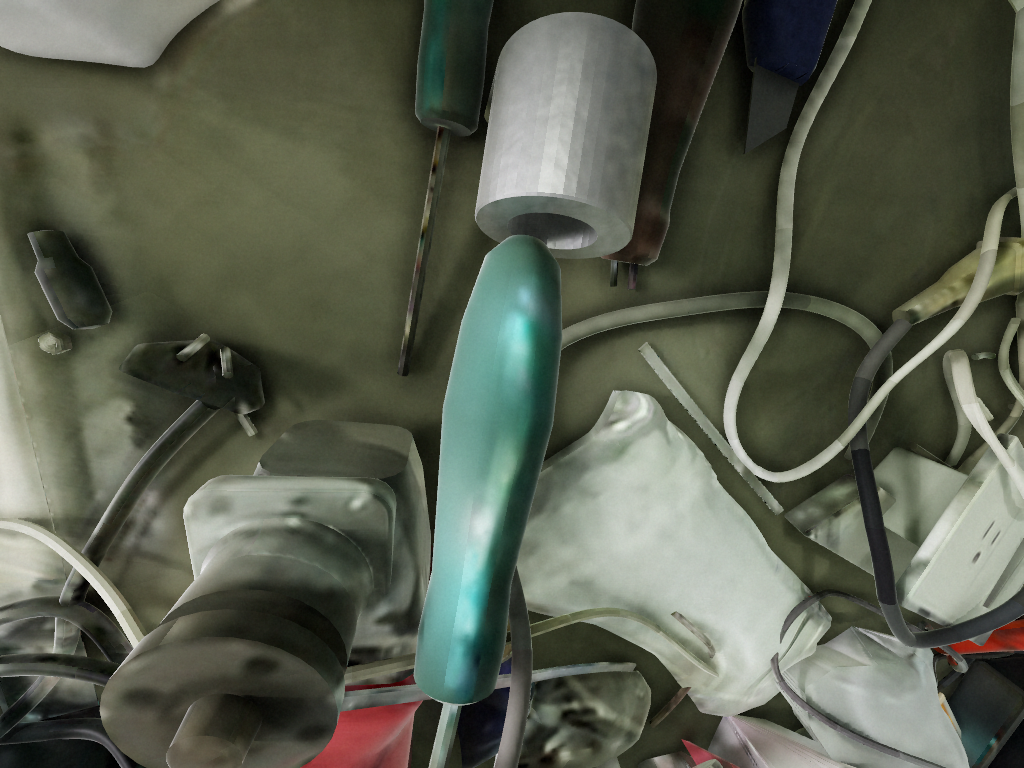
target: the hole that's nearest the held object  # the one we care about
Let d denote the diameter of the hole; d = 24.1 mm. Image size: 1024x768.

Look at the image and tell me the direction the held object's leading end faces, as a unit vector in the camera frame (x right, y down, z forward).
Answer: [0.18, -0.97, 0.16]

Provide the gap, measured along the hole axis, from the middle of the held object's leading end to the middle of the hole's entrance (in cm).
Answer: 0.1

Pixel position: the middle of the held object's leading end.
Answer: [528, 242]

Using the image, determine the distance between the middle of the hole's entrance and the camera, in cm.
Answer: 11.2 cm

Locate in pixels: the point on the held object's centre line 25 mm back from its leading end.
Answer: [512, 326]

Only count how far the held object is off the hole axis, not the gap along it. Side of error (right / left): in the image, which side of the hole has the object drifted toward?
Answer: Left

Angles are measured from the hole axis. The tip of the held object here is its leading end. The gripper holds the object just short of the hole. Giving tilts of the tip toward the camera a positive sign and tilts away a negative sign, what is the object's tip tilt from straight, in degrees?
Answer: -10°

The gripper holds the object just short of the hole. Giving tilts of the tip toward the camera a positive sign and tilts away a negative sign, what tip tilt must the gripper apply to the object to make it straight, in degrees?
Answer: +10°

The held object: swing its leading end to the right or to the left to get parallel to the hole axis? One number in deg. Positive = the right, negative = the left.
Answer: -1

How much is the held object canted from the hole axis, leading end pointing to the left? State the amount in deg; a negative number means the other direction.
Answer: -1

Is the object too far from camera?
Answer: Yes

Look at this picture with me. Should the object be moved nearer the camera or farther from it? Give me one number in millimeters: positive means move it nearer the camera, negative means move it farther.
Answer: +6 mm

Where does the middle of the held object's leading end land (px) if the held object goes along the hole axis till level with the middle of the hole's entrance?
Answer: [528, 237]

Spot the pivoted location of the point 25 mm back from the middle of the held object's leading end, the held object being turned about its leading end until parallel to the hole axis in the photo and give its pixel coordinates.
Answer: [514, 330]

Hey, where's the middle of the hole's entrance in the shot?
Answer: [551, 232]

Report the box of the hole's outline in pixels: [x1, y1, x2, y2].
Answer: [507, 212, 597, 249]
